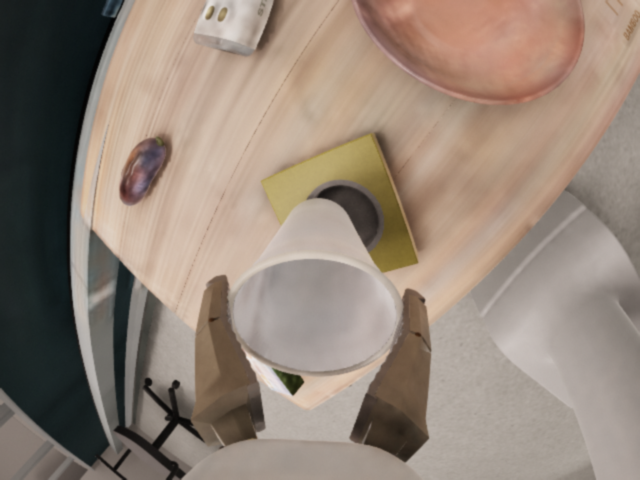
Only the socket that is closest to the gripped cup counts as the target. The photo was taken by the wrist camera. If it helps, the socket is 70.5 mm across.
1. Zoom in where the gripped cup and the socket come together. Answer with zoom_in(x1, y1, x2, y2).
zoom_in(160, 160, 400, 400)
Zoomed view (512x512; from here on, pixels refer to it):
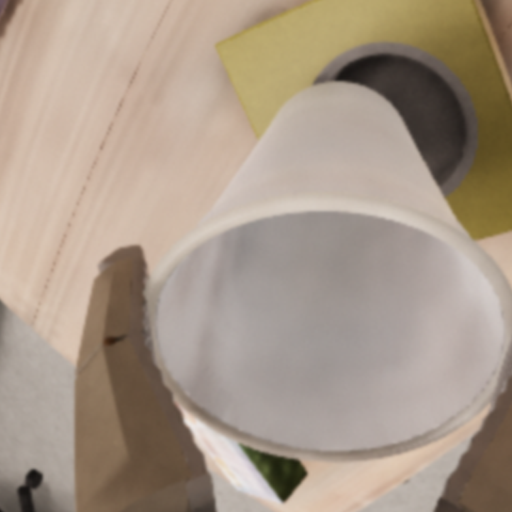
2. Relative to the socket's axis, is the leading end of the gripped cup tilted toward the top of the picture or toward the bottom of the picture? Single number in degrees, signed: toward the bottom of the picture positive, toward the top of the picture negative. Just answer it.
-7
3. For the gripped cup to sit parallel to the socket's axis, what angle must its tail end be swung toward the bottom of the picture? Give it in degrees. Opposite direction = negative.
-7
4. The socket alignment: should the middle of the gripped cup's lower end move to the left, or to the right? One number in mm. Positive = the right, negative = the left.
+21
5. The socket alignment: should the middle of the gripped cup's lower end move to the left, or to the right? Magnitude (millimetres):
right, 21 mm
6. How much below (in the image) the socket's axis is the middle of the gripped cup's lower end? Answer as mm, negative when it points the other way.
+5
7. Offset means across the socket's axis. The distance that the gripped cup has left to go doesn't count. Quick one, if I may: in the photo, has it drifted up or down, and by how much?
Down, 5 mm
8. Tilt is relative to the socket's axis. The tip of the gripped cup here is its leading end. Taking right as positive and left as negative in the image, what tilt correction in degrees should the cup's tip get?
15°
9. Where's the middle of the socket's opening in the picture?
(388, 130)
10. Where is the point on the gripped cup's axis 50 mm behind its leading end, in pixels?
(336, 205)
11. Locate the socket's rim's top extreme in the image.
(390, 54)
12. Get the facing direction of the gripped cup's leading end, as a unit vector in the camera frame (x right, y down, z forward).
[0.01, -0.50, 0.86]
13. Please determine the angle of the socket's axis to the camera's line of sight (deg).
22°
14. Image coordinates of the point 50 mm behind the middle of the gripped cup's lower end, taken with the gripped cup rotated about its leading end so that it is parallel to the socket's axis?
(300, 188)
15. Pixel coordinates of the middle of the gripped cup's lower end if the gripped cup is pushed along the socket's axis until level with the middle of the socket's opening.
(344, 136)
